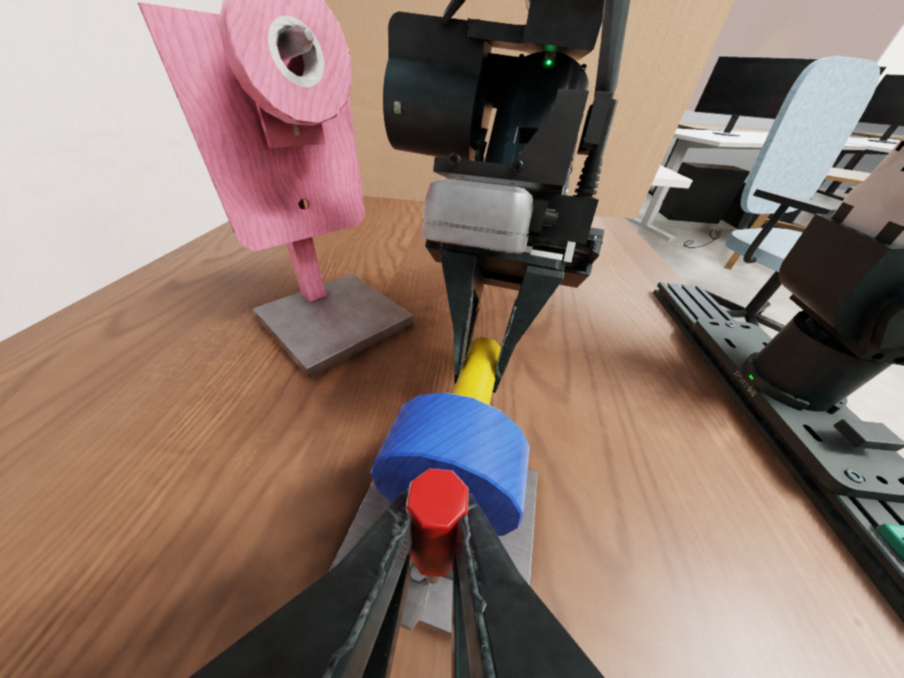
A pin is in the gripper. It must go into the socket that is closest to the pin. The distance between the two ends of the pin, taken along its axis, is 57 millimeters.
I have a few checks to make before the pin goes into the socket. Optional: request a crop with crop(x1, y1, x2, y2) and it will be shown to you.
crop(370, 520, 470, 620)
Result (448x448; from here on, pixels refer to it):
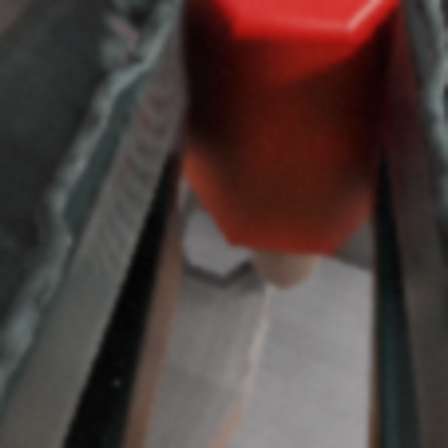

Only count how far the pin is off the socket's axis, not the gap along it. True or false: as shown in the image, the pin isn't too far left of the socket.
True

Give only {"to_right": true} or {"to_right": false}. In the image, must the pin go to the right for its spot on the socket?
{"to_right": false}

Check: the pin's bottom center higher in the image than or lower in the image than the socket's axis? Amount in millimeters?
lower, 4 mm

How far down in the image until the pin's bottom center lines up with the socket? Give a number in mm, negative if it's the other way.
-4

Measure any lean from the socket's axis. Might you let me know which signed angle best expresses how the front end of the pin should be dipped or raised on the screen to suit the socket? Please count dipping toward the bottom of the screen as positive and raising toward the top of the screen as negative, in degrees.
-6°

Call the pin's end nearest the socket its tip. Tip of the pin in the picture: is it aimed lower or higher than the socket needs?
lower
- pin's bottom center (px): (283, 270)
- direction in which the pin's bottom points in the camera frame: [-0.06, 0.82, 0.57]

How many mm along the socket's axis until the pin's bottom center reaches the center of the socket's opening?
Hard to tell from nearly end-on: roughly 0 to 11 mm. A side view would settle it.
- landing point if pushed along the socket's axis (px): (283, 281)
